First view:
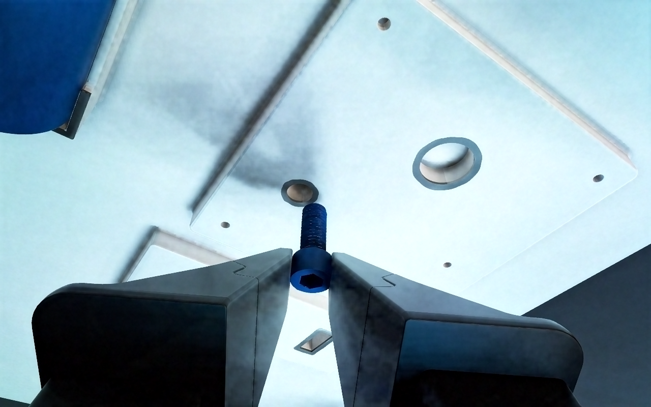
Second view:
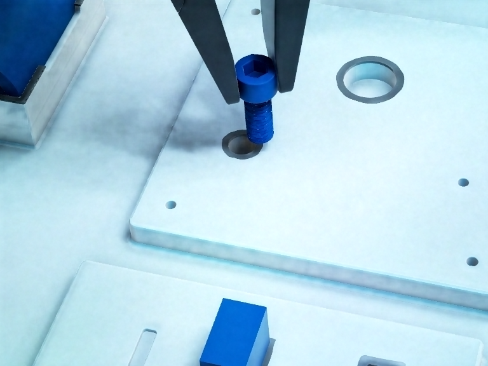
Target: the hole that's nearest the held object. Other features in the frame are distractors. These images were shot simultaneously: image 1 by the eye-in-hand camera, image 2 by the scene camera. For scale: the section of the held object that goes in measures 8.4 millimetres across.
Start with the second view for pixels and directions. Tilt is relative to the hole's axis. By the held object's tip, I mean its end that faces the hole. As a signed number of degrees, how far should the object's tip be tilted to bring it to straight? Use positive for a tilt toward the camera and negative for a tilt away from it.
+2.6°
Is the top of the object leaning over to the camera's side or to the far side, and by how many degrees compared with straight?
To the camera's side, 2.6 degrees.
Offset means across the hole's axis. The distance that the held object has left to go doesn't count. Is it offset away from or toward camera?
Toward
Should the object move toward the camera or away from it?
away
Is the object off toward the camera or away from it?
toward
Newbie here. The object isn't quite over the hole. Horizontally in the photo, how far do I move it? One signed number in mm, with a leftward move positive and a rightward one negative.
+5.8 mm
